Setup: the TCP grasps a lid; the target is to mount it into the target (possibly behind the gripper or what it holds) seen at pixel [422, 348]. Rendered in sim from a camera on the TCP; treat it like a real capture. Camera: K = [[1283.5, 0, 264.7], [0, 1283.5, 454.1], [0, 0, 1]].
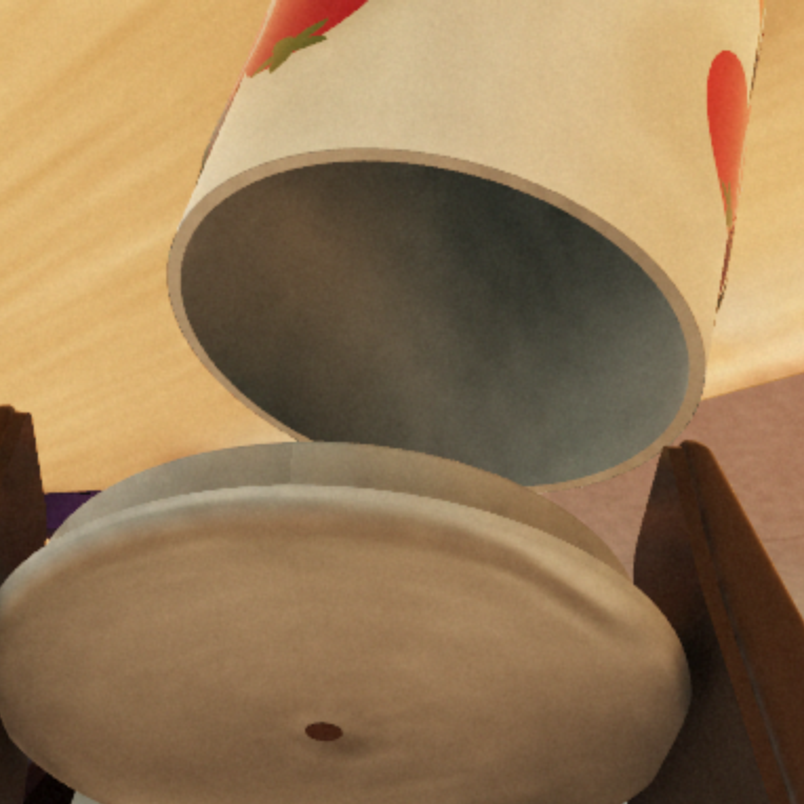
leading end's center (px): (331, 631)
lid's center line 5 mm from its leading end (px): (327, 695)
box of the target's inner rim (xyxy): [180, 161, 687, 486]
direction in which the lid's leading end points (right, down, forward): [0.09, -0.77, 0.63]

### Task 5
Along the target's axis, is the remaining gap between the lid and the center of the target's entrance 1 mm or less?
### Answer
no
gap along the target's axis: 27.7 mm
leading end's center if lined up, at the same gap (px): (333, 652)
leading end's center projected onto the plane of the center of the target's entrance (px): (423, 320)

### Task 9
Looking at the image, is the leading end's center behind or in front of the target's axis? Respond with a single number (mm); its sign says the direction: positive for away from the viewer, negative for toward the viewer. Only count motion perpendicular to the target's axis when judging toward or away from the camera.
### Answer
-3.6

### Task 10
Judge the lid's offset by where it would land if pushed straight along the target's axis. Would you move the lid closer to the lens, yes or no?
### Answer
No

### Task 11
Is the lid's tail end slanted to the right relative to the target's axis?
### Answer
yes

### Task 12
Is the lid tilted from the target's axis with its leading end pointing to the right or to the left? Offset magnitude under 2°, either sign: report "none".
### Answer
left

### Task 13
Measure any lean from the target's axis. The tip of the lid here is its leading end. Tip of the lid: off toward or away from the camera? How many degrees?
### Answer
Away, 10.1°

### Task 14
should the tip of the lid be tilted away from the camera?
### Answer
no
